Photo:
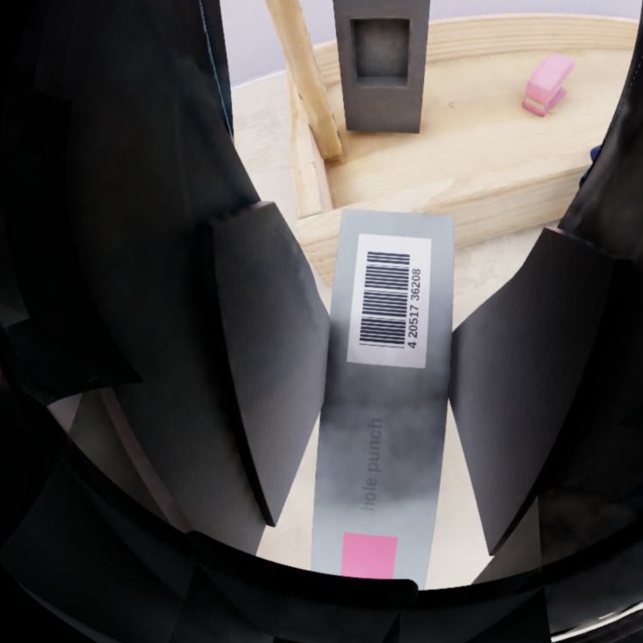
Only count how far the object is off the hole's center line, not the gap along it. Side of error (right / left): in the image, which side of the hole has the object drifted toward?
Right
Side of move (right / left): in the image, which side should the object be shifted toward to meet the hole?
Left
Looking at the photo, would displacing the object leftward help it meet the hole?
Yes
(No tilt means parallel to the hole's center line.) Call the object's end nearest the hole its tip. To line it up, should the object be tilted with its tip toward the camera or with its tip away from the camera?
Tilt it 9.5° with its tip away from the camera.
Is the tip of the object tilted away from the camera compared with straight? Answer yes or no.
no
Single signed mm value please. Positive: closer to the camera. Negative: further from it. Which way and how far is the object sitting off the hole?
2
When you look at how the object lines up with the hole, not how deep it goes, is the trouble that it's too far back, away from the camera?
No
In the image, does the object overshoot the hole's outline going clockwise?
Yes.
